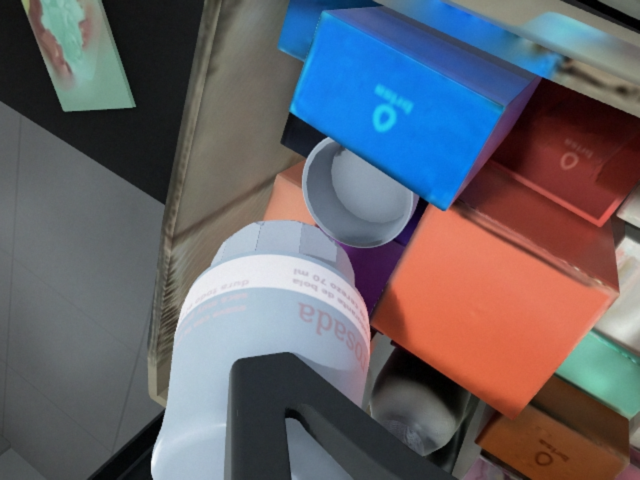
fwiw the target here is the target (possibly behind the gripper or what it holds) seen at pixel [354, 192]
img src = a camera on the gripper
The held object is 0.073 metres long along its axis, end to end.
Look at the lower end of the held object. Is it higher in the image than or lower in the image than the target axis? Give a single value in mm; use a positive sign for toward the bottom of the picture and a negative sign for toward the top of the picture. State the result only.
5
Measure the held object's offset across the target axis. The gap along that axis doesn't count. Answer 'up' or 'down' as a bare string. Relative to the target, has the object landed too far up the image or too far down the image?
down
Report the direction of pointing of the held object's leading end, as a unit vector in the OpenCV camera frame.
[0.04, -0.59, 0.81]
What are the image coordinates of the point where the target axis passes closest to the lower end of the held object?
(264, 259)
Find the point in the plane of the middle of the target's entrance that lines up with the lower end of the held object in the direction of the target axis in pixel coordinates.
(368, 204)
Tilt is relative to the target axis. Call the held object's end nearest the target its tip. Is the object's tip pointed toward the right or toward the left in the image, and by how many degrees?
Toward the left, 24°
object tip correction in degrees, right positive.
24
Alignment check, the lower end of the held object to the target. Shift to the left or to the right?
Left
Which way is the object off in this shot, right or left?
It's off to the right.
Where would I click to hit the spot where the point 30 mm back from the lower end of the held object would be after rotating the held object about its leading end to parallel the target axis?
(229, 321)
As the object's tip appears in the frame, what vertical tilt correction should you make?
Tip tilted down
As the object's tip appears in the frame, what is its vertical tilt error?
Tip tilted up
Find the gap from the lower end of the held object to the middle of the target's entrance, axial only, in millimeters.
74 mm
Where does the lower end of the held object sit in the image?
(283, 276)
